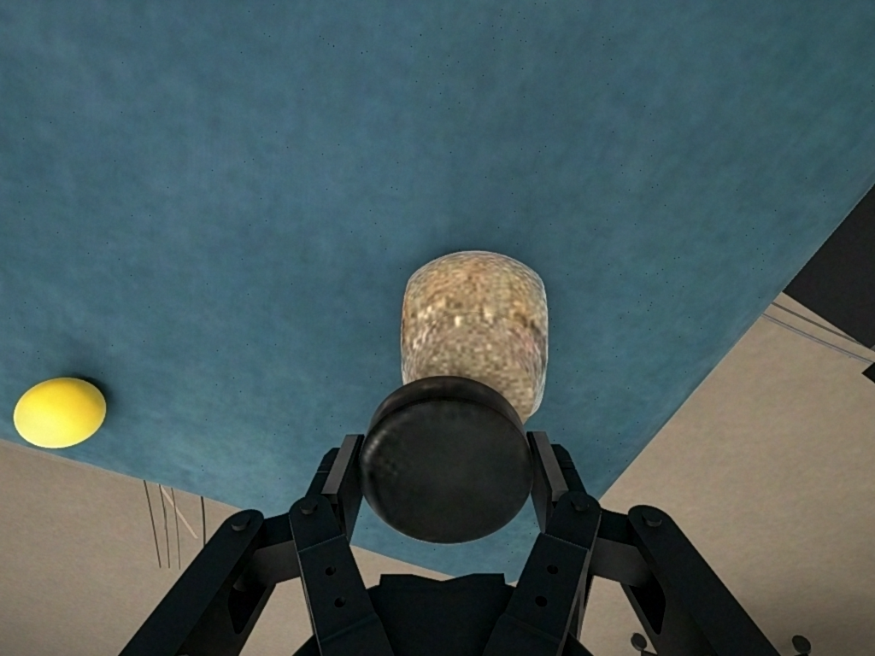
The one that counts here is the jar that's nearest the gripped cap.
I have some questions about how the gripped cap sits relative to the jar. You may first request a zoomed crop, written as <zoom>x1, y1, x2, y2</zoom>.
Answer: <zoom>340, 280, 600, 540</zoom>
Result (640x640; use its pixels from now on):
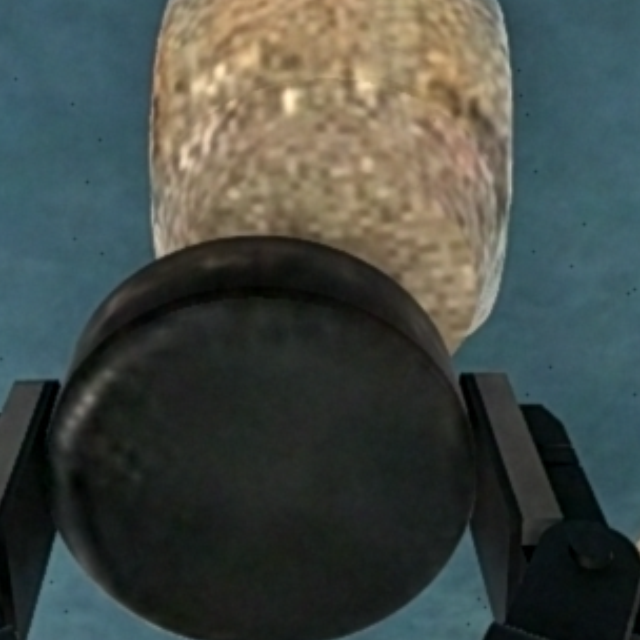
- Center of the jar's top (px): [326, 293]
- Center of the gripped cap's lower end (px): [260, 411]
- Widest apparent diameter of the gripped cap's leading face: 393 px
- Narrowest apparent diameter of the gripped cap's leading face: 333 px
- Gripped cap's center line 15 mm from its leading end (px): [259, 470]
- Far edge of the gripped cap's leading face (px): [254, 568]
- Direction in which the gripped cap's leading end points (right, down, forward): [0.03, -0.33, 0.94]
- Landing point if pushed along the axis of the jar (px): [268, 324]
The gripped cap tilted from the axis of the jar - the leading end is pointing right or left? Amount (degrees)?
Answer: Left, 3°
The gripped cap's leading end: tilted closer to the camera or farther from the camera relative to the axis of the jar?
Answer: Farther
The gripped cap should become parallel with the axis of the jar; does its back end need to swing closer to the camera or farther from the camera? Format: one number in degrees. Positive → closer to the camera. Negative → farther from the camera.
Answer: -9
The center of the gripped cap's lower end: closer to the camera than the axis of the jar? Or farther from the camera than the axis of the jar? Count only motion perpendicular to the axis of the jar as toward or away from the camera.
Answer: Farther
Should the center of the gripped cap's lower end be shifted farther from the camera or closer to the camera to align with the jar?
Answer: Closer
